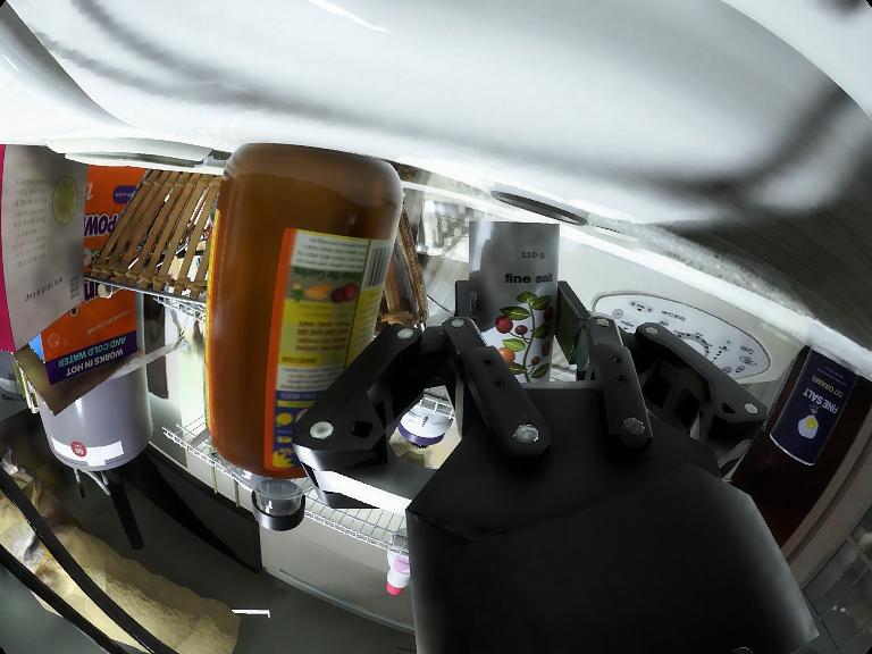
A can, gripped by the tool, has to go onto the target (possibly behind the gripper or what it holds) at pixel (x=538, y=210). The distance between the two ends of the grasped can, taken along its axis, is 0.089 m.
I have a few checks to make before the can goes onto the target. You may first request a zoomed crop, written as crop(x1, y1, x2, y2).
crop(400, 150, 630, 380)
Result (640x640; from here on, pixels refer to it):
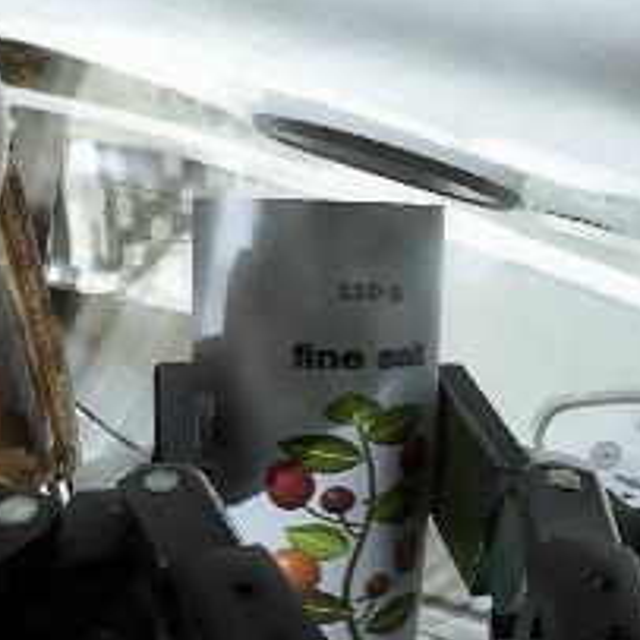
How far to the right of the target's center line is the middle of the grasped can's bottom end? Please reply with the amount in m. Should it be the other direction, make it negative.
-0.008
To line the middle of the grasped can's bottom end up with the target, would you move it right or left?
right
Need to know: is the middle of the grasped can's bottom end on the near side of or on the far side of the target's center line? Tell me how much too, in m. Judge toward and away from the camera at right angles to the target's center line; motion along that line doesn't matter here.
Hard to tell from this view: probably between 0.014 m to the far side and 0.038 m to the far side. I'd look again from closer, or from another side.
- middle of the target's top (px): (384, 167)
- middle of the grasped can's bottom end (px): (318, 199)
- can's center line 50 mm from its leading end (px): (309, 501)
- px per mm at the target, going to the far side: 0.5
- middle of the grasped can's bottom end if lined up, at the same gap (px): (371, 213)
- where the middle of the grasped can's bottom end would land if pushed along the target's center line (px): (330, 158)
